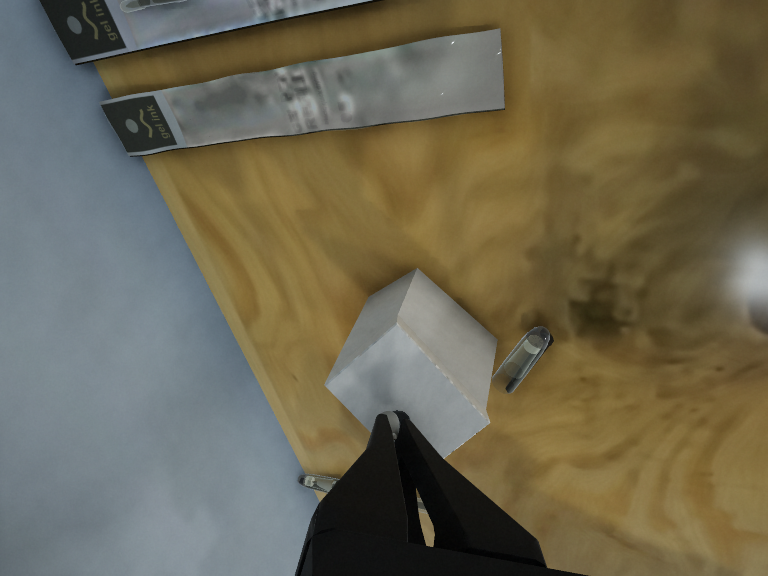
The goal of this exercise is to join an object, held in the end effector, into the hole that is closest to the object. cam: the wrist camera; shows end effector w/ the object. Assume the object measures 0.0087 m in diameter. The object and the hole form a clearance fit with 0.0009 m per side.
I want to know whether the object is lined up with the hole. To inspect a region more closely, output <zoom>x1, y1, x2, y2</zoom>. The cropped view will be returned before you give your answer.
<zoom>340, 380, 440, 480</zoom>
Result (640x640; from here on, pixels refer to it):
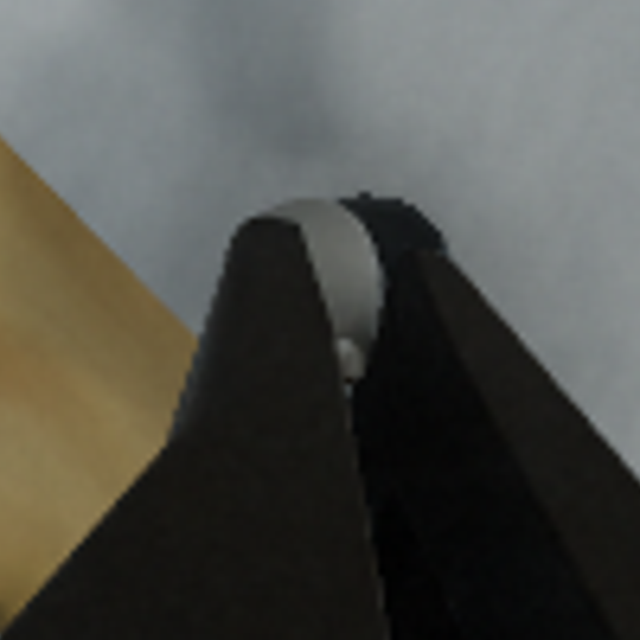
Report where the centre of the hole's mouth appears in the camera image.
(370, 271)
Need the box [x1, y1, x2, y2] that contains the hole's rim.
[287, 194, 452, 346]
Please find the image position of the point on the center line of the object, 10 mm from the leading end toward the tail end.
(329, 329)
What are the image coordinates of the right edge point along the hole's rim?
(452, 279)
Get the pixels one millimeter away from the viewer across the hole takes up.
14.4
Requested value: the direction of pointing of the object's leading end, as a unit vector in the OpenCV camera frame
[-0.14, -0.08, 0.99]
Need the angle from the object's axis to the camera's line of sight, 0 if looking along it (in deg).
22°
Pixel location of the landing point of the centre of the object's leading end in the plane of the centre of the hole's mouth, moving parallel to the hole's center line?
(309, 225)
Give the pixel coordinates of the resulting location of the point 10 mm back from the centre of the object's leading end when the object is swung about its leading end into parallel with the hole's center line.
(295, 349)
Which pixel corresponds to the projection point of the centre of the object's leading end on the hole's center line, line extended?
(367, 313)
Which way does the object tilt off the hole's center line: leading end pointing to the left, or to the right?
left
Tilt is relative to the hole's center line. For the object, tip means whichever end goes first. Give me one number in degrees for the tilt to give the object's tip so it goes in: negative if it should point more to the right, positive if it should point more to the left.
-11°
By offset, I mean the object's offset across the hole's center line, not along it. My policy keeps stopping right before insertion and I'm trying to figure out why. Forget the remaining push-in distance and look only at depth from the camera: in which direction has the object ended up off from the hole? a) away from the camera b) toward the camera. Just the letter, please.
b
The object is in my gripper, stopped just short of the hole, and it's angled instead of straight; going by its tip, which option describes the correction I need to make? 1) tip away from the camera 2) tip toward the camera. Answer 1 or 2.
2
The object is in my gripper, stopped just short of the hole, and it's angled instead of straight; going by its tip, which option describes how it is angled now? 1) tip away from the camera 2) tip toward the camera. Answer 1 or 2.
1
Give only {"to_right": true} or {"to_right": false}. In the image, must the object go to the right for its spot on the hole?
{"to_right": true}
